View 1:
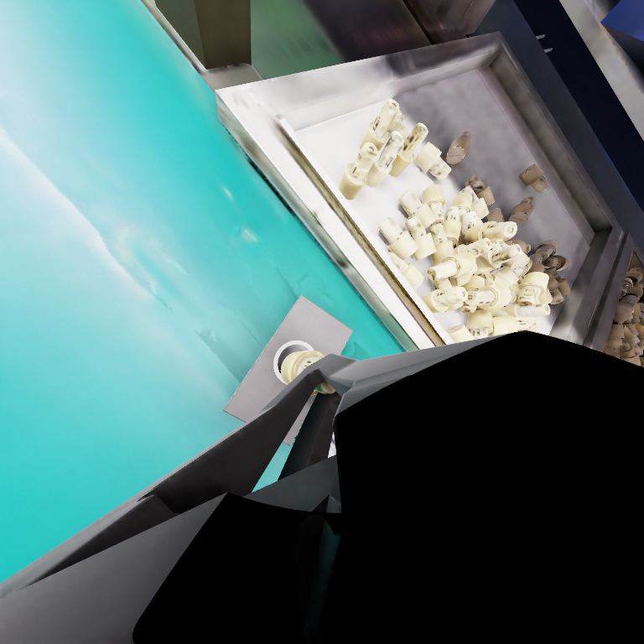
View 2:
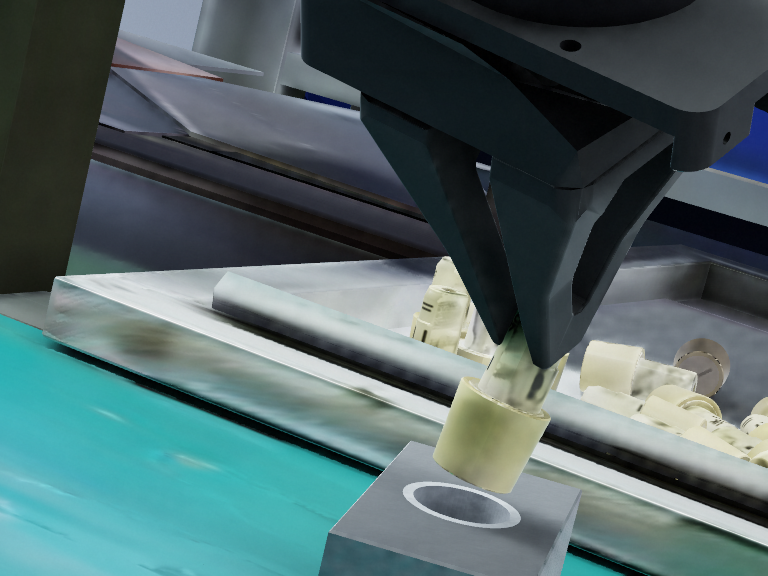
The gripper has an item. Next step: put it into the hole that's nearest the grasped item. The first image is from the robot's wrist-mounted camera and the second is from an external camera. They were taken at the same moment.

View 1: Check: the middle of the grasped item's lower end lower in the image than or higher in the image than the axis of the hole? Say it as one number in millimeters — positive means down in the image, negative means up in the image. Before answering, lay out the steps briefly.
Leading end at (296, 369), hole at (296, 362)
Gap along the axis ≈ 8.5 mm
Pushed straight in, it lands at (294, 367)
Its miss has a component of 5.1 px down in the image
Scale that way ≈ 1.61 px/mm
Offset = 5.1 / 1.61 = 3.2 mm
So: 3.2

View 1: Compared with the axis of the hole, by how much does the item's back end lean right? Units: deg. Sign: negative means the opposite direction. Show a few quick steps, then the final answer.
Leading end at (296, 369)
10 mm back along its center line: (303, 370)
If it were straight, that would be at (300, 370)
The difference has a component of 3.6 px right
At about 1.81 px/mm, that's 3.6 / 1.81 = 2.0 mm
Its back end leans asin(2.0 / 10) = 12° that way, so its leading end points left
So: 12

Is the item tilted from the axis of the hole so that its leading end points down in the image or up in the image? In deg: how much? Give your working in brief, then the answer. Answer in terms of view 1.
Leading end at (296, 369)
10 mm back along its center line: (303, 370)
If it were straight, that would be at (300, 370)
The difference has a component of 0.2 px down in the image
At about 1.89 px/mm, that's 0.2 / 1.89 = 0.1 mm
Its back end leans asin(0.1 / 10) = 1° that way, so its leading end points up in the image
So: up, 1 degree

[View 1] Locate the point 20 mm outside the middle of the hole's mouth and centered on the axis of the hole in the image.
(302, 364)

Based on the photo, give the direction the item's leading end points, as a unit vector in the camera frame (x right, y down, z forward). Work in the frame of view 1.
[-0.48, 0.12, 0.87]

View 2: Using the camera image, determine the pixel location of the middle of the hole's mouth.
(461, 504)

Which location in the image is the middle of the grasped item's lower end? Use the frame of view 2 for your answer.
(471, 474)

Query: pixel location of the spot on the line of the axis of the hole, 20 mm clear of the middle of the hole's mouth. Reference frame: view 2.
(482, 422)

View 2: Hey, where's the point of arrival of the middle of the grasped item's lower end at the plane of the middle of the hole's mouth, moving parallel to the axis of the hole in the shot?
(462, 509)
